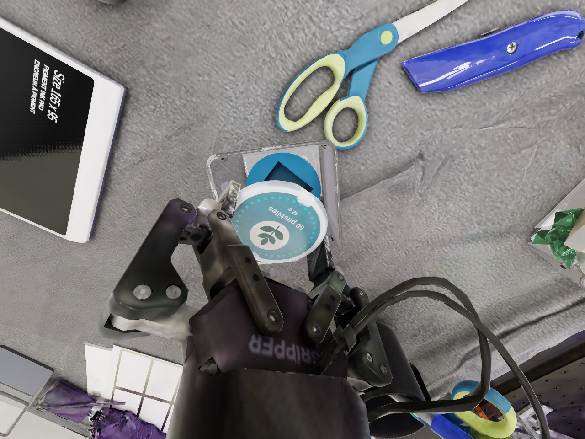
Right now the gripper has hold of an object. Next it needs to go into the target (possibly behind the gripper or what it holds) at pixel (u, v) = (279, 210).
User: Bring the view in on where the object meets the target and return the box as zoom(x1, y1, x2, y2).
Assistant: zoom(190, 100, 400, 310)
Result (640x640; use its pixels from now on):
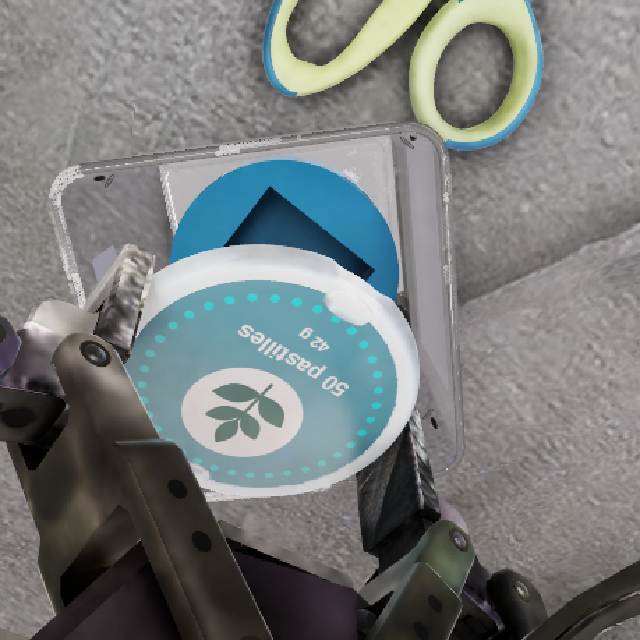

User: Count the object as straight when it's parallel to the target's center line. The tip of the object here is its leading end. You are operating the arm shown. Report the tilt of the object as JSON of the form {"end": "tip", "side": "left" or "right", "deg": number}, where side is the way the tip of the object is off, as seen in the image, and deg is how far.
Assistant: {"end": "tip", "side": "left", "deg": 7}

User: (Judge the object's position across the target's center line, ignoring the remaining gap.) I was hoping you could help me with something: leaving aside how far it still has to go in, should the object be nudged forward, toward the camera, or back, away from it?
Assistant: forward

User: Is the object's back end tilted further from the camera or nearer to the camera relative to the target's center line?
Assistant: Further

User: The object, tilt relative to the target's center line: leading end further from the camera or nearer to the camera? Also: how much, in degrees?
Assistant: 14° nearer

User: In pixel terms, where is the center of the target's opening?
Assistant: [271, 335]

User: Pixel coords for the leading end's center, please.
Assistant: [261, 381]

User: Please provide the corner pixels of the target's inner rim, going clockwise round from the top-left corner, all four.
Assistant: [53, 177], [439, 127], [459, 472], [138, 500]

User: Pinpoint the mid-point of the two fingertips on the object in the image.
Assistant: [263, 341]

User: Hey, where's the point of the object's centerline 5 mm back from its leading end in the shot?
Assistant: [261, 394]

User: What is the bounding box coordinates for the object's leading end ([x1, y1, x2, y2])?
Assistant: [102, 243, 418, 487]

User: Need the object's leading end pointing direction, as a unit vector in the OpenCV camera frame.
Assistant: [-0.03, -0.63, 0.78]

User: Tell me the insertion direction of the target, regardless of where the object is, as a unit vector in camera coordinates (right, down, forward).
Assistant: [0.04, -0.40, 0.92]

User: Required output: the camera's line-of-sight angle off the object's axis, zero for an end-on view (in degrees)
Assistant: 40

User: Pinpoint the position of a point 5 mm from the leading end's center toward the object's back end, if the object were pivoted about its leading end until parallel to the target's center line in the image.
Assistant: [259, 390]

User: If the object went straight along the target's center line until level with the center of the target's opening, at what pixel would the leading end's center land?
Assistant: [268, 353]

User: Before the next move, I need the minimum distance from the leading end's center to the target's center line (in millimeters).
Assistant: 5.2
